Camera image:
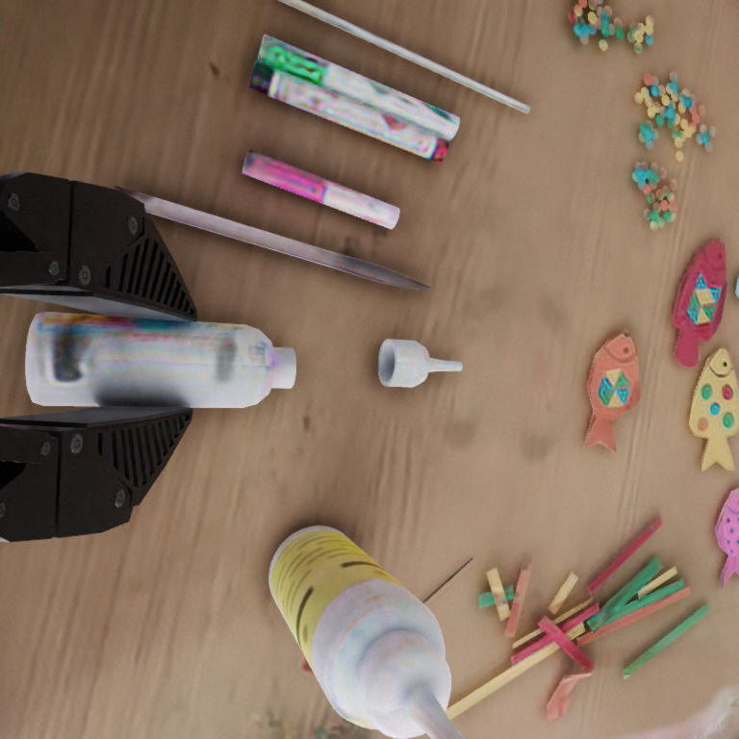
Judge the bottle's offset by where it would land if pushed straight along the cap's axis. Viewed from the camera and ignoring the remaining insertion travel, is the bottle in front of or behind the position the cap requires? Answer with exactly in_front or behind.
in_front
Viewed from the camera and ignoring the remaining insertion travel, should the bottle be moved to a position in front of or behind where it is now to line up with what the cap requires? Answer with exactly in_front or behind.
behind
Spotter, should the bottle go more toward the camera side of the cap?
No
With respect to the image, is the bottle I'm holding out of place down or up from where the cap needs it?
down
